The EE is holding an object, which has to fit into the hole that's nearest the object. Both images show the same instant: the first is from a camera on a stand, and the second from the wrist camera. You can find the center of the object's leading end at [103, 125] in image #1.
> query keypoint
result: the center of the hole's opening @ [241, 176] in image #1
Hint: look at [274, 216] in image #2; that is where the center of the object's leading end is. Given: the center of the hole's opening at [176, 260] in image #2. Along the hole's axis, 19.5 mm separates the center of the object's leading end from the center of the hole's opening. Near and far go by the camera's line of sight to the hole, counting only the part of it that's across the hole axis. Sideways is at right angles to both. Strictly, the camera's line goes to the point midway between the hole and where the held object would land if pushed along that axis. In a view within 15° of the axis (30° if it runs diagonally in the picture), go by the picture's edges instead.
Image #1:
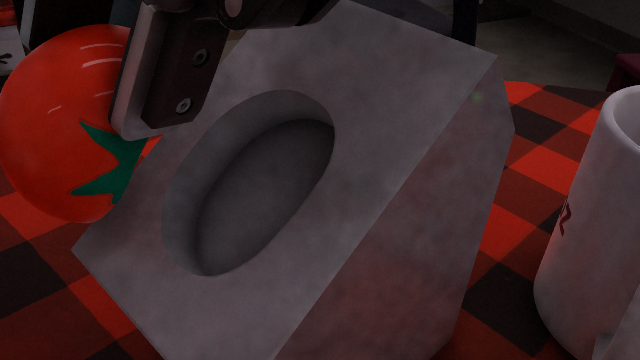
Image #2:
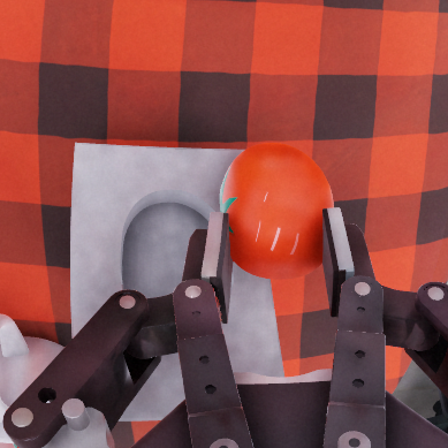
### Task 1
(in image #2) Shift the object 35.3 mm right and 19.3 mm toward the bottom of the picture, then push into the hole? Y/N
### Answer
No. That move goes the wrong way. Tilt the object's rear end 5° right and 21° toward the bottom of the picture, pivoting on its leading end. Move the object 35.3 mm left and 19.3 mm toward the bottom of the picture. Then push it straight in.
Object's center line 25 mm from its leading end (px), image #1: [19, 110]
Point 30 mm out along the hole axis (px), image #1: [179, 125]
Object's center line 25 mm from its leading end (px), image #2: [285, 173]
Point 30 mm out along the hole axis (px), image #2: [182, 243]
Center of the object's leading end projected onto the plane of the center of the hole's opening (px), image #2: [263, 229]
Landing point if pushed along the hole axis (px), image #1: [145, 155]
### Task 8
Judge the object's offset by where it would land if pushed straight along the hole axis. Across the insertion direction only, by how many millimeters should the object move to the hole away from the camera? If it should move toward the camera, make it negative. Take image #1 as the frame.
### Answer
-38.3 mm
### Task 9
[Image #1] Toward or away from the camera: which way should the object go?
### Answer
Toward the camera
